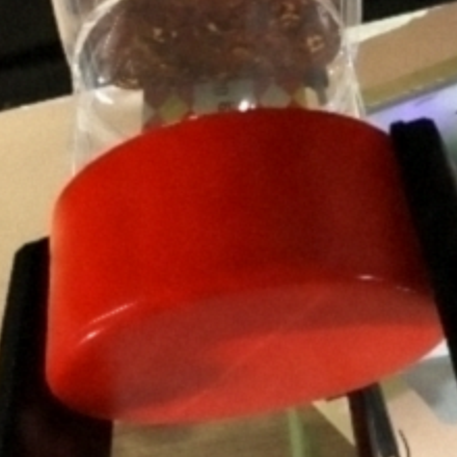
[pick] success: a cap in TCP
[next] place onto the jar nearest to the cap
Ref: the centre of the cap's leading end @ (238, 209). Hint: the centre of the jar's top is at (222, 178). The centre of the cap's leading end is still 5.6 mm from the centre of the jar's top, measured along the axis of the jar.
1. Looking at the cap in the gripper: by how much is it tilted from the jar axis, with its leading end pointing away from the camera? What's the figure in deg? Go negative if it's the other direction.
-9
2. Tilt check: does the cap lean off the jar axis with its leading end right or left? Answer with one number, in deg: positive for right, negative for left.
-3
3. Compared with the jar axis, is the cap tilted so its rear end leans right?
Yes
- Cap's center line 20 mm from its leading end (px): (257, 348)
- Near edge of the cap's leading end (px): (234, 107)
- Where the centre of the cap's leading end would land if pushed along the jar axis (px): (236, 179)
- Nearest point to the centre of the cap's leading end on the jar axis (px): (224, 208)
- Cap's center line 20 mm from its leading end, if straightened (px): (249, 339)
